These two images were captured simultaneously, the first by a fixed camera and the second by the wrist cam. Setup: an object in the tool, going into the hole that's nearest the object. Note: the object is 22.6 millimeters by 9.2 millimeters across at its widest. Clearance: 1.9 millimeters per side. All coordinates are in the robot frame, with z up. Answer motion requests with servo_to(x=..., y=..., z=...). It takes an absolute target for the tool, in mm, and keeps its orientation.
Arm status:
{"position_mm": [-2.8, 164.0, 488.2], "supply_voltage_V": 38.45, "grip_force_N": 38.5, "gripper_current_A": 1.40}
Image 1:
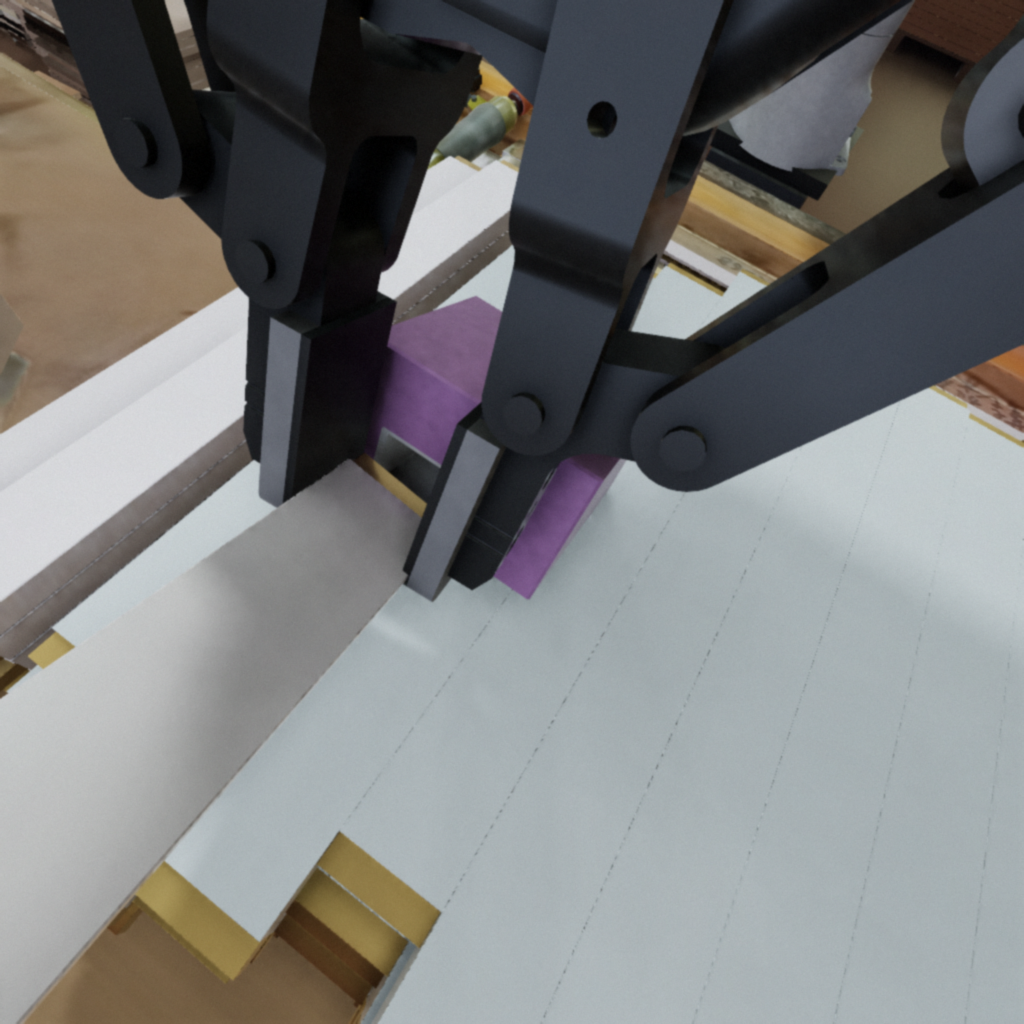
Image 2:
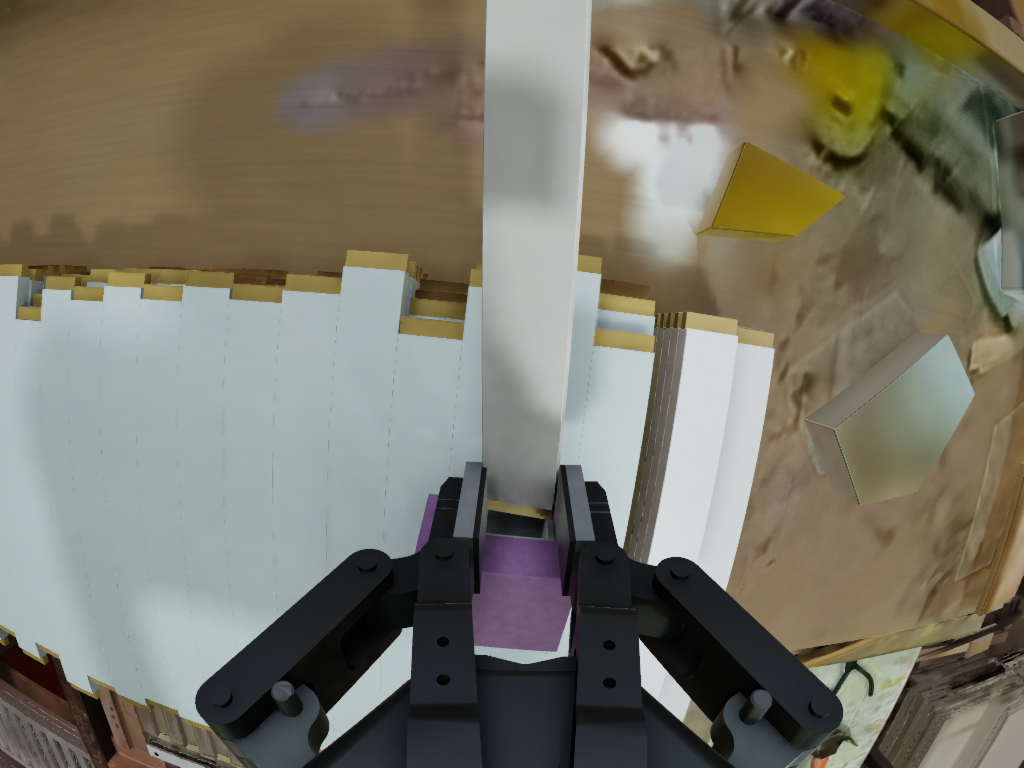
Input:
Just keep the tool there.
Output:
servo_to(x=-2.8, y=164.0, z=488.2)
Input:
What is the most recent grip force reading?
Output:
38.5 N
